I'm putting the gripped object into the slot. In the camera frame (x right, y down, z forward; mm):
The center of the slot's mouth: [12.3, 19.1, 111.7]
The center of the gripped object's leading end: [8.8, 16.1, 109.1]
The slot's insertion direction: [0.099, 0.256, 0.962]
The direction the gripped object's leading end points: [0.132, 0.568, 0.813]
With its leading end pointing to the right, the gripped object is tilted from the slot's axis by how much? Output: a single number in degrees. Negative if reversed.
+2
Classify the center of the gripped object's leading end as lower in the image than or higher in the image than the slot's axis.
higher
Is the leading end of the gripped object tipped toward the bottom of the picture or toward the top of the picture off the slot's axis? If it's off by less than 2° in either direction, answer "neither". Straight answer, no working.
down
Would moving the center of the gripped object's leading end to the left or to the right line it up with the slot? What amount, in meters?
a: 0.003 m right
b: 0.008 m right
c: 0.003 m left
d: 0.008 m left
a
